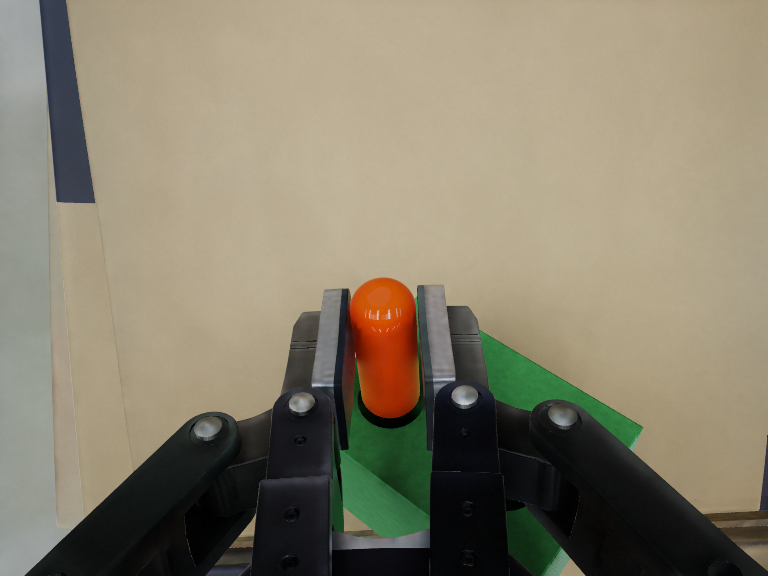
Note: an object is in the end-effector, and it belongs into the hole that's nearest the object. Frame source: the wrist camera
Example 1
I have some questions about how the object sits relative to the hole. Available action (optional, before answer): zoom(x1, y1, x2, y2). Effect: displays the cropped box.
zoom(230, 260, 470, 500)
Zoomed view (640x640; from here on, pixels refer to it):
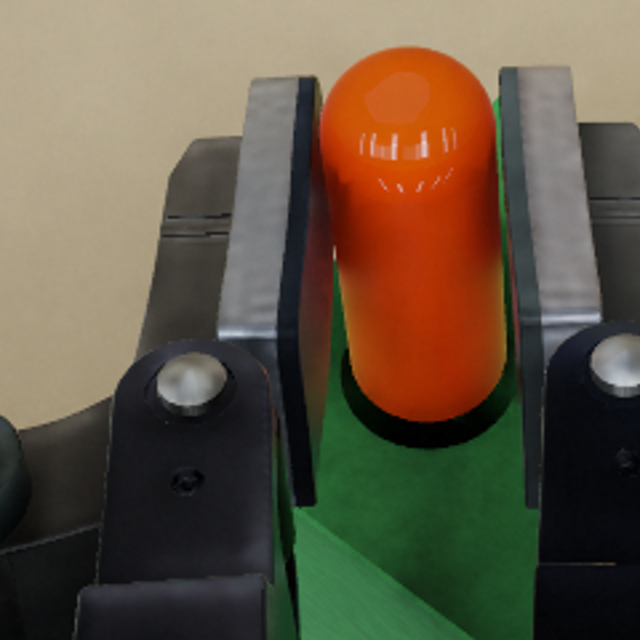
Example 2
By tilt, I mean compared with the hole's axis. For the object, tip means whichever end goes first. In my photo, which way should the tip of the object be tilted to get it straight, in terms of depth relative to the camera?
Toward the camera
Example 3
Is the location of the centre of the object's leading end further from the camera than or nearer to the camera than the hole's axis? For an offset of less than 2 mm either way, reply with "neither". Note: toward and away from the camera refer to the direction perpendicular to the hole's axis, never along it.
neither
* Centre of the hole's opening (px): [429, 369]
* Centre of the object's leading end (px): [428, 353]
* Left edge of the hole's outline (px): [339, 375]
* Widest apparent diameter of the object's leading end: 156 px
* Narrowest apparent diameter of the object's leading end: 138 px
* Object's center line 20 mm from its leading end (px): [419, 256]
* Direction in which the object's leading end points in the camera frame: [0.05, 0.59, 0.81]
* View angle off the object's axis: 28 degrees
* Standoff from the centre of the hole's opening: 3 mm
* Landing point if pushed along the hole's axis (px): [429, 369]
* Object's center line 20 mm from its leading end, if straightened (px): [421, 245]
